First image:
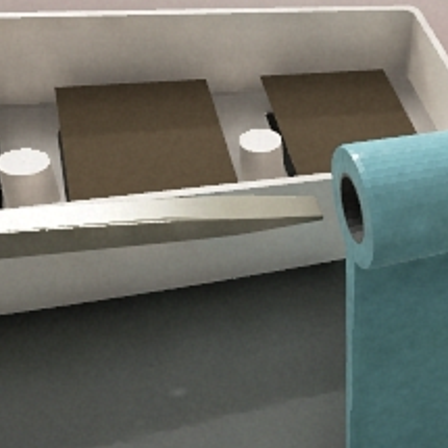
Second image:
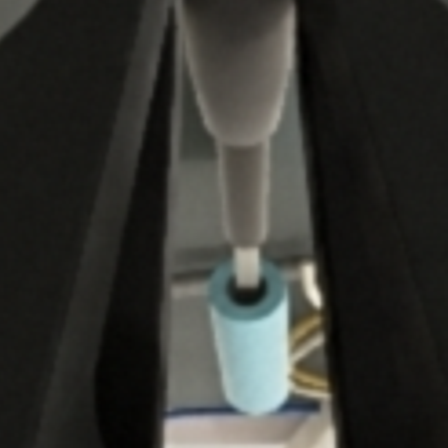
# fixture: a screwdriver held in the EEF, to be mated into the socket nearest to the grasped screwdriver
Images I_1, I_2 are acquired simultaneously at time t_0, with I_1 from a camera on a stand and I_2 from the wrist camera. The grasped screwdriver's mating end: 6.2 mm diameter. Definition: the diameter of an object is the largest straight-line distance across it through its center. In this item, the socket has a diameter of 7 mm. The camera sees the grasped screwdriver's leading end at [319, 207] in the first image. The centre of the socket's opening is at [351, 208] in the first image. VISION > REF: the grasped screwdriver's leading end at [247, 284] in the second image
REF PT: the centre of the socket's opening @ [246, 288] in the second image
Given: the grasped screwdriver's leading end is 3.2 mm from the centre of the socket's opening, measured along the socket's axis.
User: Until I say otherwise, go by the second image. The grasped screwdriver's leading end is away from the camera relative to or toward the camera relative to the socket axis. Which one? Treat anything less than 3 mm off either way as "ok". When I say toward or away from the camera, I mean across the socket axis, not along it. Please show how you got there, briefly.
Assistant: The second image: leading end at [247, 284], socket at [246, 288]
The first image: leading end at [319, 207], socket at [351, 208]
Let g be the gap along the axis, d the offset away from the second image's camera, and s the offset to the right in the second image
s ≈ 0.2 mm
In the second image it looks 0.7 mm out along the axis: 0.39 g + 0.92 d = 0.7
In the first image it looks 3.1 mm out along the axis: 0.97 g + 0.16 d + 0.2 s = 3.1
Solving: g = 3.3 mm, d = -0.6 mm
Answer: ok

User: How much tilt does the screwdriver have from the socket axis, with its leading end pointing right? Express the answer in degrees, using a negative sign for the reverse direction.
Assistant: -1

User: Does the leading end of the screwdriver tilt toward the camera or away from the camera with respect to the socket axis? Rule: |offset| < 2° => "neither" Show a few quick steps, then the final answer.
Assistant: Leading end at [247, 284]
50 mm back along its center line: [244, 182]
If it were straight, that would be at [235, 149]
The difference has a component of 32.0 px toward the camera
At about 6.09 px/mm, that's 32.0 / 6.09 = 5.3 mm
Its back end leans asin(5.3 / 50) = 6° that way, so its leading end points away from the camera
Answer: Away

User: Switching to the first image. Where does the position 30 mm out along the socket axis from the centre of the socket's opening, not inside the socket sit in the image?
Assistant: [4, 270]

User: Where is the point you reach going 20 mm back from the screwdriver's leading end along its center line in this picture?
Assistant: [90, 227]

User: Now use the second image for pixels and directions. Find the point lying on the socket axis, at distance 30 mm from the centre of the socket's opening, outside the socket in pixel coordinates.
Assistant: [240, 217]

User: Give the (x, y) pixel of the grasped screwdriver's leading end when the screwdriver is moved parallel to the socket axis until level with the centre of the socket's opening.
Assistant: [248, 291]

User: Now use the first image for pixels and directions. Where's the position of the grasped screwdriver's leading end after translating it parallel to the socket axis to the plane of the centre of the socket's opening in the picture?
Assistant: [350, 202]

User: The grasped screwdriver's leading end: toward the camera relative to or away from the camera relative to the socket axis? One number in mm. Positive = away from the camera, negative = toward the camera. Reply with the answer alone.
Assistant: -0.2
